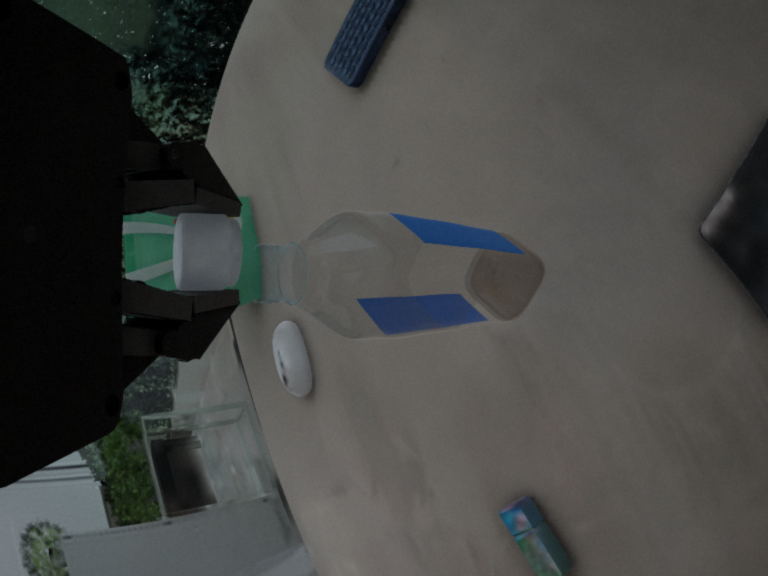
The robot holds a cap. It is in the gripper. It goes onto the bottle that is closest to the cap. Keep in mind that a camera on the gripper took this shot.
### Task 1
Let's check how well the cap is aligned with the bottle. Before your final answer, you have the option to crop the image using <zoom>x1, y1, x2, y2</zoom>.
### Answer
<zoom>150, 150, 330, 330</zoom>
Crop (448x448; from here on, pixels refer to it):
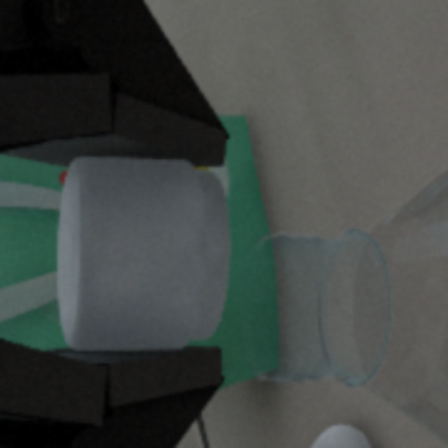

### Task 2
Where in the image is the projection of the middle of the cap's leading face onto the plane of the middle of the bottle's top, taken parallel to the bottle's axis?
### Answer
(269, 256)

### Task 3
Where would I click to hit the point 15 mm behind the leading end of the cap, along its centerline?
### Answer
(122, 253)

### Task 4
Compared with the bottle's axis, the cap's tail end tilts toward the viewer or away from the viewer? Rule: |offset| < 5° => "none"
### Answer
none

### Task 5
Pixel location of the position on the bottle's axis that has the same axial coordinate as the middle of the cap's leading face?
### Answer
(207, 307)

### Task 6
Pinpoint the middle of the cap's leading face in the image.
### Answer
(205, 254)

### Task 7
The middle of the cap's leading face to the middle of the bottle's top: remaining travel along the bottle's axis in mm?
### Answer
12.0 mm

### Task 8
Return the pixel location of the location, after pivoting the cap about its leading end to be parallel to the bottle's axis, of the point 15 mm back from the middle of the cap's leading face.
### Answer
(122, 252)

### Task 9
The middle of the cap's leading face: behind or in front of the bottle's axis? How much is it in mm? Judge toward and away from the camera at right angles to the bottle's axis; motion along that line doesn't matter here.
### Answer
behind, 1.4 mm

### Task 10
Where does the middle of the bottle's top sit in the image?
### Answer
(271, 307)
